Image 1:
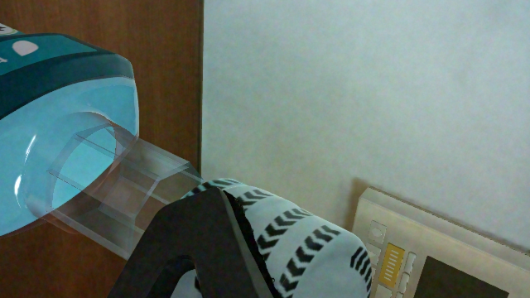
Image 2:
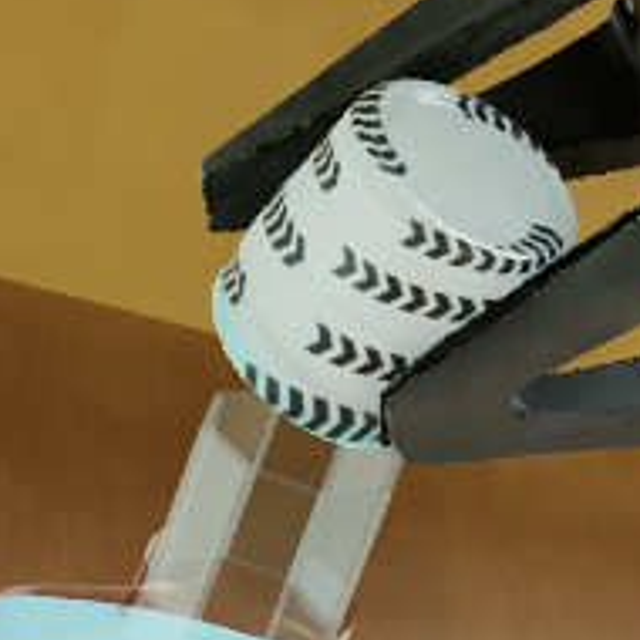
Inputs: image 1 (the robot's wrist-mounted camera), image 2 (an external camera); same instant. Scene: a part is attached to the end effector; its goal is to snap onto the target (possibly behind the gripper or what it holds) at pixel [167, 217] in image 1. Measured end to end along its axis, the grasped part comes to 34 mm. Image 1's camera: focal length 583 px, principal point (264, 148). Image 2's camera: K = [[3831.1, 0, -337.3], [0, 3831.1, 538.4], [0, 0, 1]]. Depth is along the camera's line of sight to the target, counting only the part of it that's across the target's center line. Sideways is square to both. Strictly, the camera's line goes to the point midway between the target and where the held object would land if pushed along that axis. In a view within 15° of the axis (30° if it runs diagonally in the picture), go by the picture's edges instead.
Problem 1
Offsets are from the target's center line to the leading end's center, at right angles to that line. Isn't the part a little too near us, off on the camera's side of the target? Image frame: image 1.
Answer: No
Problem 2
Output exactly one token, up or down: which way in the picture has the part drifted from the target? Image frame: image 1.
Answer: down
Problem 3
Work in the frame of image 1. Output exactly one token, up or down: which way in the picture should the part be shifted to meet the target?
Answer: up
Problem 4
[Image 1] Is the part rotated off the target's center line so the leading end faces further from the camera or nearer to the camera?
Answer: Further
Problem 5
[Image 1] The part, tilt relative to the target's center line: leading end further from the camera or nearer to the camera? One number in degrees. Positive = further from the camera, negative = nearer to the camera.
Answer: 19
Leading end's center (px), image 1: (207, 247)
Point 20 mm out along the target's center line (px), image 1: (240, 257)
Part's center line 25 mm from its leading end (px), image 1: (289, 294)
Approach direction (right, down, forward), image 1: [-0.83, -0.36, 0.41]
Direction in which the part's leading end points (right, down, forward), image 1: [-0.69, -0.24, 0.68]
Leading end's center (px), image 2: (322, 354)
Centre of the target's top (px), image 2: (303, 442)
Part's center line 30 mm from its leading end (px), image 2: (453, 190)
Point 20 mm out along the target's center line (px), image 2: (355, 303)
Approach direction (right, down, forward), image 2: [-0.23, 0.83, 0.51]
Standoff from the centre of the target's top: 10.5 mm
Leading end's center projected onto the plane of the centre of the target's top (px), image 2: (295, 426)
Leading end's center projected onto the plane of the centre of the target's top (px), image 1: (170, 227)
